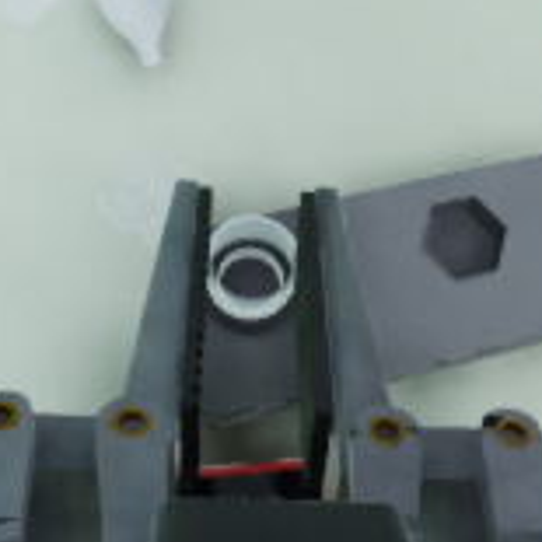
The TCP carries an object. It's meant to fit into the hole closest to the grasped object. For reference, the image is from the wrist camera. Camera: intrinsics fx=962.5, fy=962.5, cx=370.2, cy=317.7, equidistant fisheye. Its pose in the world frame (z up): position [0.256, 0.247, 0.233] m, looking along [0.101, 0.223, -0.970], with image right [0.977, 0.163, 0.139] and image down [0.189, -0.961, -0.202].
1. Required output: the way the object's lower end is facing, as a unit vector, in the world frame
[0.00, -0.09, -1.00]
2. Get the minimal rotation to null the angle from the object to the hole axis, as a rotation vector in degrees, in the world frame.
[5, 0, 0]
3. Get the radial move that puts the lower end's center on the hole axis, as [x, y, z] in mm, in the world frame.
[0.2, 0.2, 0.0]
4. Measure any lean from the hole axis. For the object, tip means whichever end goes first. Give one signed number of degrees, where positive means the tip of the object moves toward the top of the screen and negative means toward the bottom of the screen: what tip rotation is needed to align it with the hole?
5
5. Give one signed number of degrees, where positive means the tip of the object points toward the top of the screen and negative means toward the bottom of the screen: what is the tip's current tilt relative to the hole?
-5
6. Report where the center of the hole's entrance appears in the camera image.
(250, 288)
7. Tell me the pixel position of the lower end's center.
(249, 286)
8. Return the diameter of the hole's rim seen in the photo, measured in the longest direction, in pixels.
98 px
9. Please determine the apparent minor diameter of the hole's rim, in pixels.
95 px
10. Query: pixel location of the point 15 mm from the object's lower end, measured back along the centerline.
(252, 264)
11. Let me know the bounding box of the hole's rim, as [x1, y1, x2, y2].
[201, 241, 298, 336]
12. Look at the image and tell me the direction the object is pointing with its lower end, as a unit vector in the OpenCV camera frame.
[-0.16, 0.28, 0.95]
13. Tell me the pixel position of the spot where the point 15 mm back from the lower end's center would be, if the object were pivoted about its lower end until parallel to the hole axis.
(250, 269)
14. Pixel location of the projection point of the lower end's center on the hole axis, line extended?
(250, 285)
